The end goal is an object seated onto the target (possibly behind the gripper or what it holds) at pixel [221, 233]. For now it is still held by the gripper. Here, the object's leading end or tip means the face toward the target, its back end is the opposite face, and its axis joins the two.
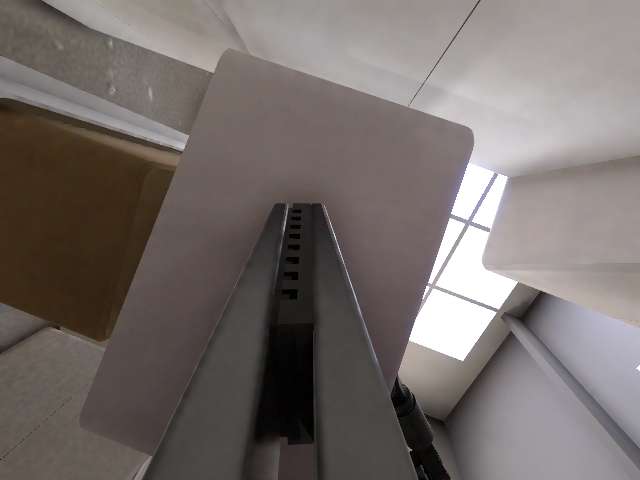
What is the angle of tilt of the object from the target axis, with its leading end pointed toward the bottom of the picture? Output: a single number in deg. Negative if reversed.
1

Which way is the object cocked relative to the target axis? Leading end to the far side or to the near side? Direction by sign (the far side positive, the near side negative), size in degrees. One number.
1

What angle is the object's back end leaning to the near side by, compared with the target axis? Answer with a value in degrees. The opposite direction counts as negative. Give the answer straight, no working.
1

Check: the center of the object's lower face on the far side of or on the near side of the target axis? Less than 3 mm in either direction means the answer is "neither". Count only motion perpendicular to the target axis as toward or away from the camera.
near side

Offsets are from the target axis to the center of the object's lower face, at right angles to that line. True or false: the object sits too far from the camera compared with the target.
False

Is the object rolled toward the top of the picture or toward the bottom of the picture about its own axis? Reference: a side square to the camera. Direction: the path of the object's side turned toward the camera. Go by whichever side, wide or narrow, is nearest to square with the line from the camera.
down

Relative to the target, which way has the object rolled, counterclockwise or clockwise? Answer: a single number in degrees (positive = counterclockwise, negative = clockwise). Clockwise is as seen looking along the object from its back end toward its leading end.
-12
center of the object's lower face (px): [256, 245]
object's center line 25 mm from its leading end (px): [290, 258]
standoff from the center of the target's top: 31.3 mm
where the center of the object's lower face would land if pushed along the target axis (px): [213, 229]
